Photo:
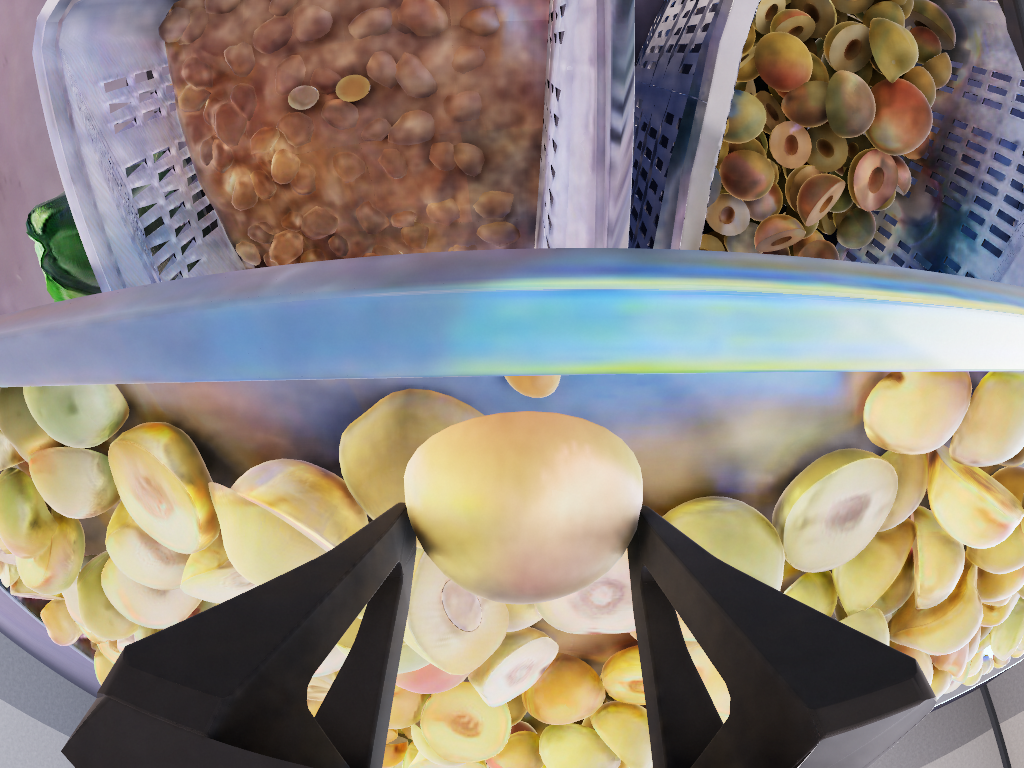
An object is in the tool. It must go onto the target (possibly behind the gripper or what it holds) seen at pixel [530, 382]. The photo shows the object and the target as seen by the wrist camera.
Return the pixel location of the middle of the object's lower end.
(524, 492)

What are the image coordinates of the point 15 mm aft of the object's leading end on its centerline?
(524, 548)

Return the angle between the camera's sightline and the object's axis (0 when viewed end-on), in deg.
56

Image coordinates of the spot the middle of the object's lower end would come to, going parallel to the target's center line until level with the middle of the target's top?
(524, 372)

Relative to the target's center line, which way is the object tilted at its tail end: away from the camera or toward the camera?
Away

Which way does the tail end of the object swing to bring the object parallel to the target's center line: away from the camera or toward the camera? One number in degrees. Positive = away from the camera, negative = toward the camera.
-5

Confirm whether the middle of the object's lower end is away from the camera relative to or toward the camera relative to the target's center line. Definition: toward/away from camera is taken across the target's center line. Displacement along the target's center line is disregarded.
Toward

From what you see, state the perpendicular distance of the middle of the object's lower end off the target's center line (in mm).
4
